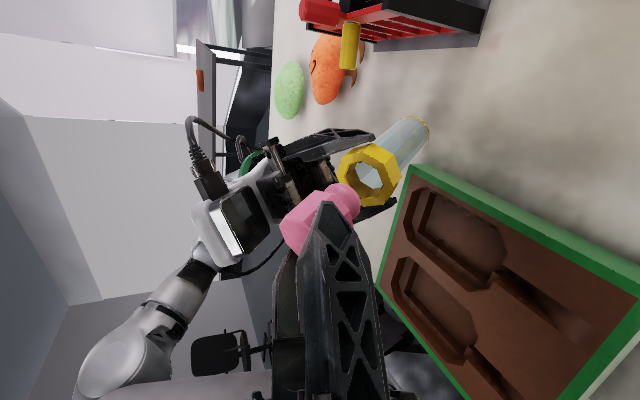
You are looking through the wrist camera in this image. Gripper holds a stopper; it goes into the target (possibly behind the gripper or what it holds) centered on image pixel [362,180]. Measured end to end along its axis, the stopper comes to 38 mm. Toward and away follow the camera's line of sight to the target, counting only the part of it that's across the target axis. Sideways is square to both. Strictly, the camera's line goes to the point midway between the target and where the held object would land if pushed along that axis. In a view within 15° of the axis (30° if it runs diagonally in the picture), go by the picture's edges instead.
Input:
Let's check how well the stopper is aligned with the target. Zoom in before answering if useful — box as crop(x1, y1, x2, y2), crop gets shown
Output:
crop(270, 130, 420, 280)
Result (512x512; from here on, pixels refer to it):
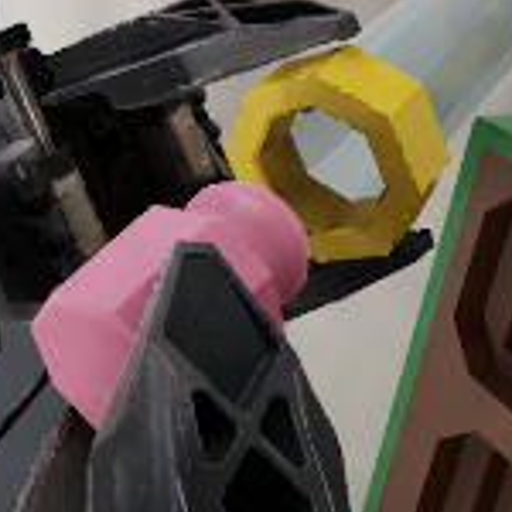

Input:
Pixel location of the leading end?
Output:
(259, 230)

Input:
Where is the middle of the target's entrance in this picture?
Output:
(316, 173)

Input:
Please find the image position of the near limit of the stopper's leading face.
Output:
(289, 201)

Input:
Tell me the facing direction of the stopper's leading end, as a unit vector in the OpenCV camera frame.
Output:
[0.60, -0.55, 0.58]

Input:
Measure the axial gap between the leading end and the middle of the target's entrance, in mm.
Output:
22 mm

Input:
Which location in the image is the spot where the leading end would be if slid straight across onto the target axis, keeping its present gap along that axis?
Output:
(253, 235)

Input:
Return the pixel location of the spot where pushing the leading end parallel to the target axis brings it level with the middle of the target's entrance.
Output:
(322, 169)

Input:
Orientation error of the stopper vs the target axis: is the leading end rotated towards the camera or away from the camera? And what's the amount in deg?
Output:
towards, 6 degrees

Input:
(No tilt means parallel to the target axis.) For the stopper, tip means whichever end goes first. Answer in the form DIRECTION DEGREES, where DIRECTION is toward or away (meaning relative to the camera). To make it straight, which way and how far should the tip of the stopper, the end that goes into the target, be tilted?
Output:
away 6

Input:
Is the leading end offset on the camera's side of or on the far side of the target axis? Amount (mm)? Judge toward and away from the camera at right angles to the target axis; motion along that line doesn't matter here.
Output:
camera's side, 2 mm
